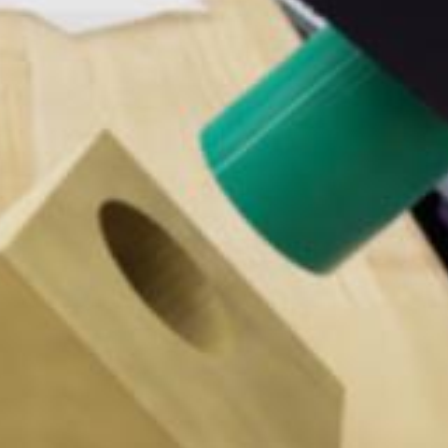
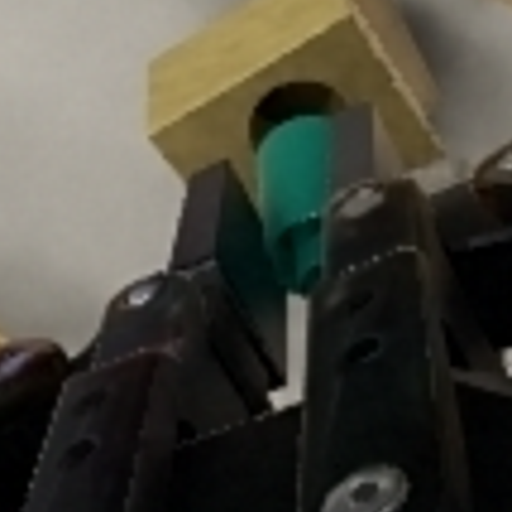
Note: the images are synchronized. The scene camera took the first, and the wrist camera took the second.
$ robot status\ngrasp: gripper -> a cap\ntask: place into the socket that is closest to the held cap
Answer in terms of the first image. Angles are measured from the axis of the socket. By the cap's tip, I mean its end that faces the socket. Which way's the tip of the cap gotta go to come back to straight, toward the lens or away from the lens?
Toward
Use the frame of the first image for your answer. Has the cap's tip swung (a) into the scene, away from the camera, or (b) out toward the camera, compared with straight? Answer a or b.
a
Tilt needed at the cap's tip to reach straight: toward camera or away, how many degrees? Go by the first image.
Toward, 4°
